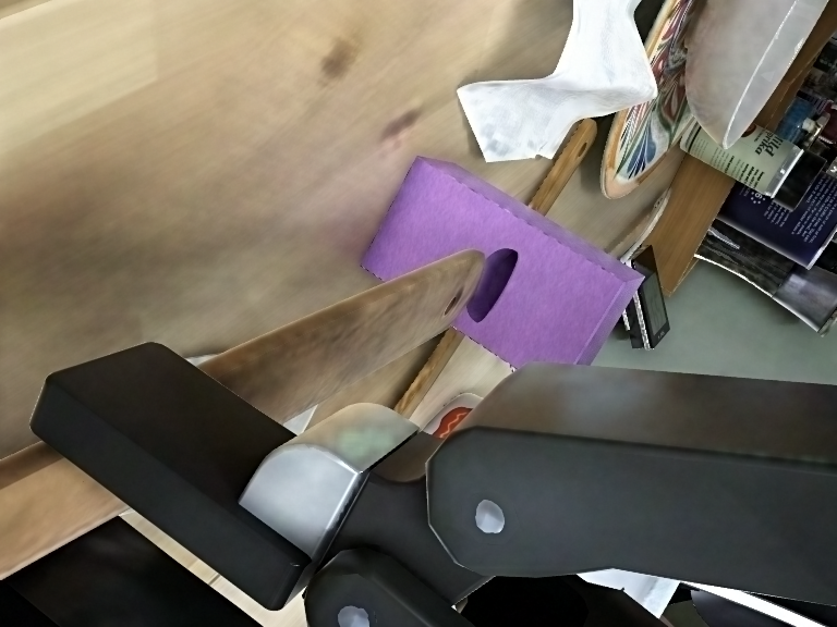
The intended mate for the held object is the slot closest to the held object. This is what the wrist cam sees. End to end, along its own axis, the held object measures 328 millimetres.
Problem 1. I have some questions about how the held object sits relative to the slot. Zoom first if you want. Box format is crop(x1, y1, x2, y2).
crop(210, 130, 560, 480)
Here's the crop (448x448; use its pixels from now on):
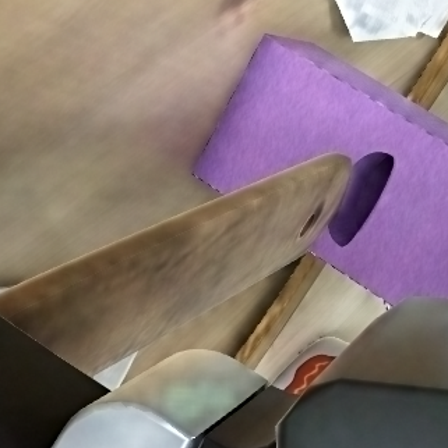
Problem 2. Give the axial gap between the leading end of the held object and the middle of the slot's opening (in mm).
47.8
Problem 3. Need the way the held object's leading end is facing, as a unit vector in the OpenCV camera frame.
[0.34, -0.17, 0.92]
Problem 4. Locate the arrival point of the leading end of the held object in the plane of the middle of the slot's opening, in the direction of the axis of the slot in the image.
[382, 188]
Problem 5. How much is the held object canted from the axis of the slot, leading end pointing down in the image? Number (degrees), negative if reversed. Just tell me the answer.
-5
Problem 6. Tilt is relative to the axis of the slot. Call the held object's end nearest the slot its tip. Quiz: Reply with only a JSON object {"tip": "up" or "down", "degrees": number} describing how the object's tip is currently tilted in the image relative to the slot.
{"tip": "up", "degrees": 5}
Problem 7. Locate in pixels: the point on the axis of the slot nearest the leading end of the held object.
[292, 206]
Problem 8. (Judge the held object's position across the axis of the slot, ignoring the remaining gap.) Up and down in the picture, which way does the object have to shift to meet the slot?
Down
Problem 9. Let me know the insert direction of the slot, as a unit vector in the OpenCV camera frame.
[0.39, -0.08, 0.92]
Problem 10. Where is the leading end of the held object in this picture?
[320, 197]
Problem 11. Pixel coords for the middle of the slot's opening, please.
[356, 196]
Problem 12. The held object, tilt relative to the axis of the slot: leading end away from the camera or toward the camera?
away
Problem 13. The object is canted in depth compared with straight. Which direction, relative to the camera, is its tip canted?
Away from the camera
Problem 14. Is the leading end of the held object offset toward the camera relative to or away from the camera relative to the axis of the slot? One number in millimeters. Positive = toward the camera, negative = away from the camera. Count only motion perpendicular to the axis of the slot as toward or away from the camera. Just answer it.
7.5
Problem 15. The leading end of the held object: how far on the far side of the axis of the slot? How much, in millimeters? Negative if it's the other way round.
-7.5
